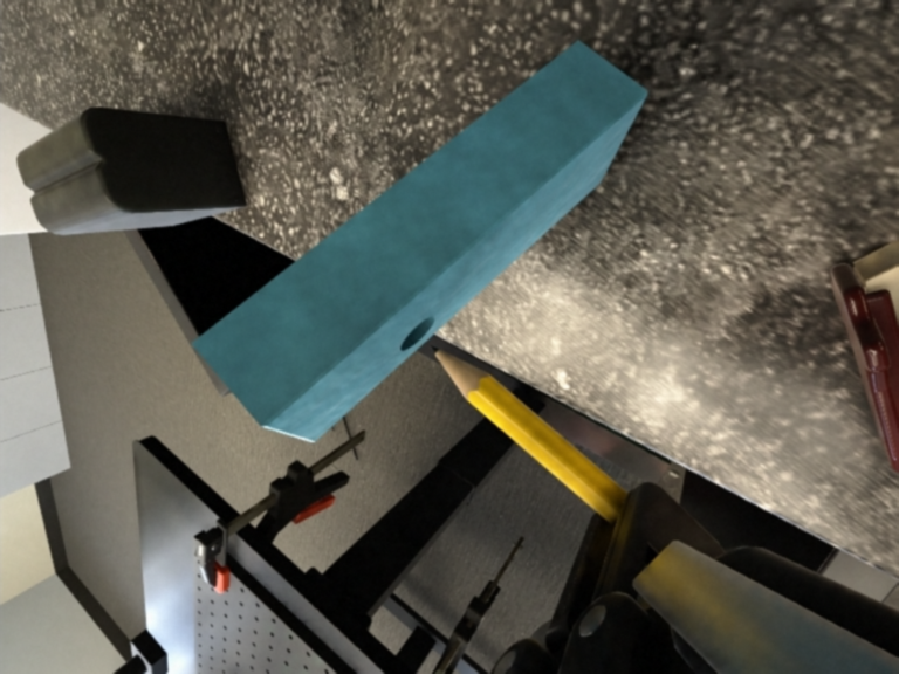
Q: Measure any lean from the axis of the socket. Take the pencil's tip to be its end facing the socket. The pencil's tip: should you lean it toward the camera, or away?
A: away

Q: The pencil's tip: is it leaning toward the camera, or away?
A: toward

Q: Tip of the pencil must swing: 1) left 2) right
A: 2

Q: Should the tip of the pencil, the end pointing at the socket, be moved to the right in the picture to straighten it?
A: Yes

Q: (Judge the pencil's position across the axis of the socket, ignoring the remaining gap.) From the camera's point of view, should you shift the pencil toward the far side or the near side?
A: The far side
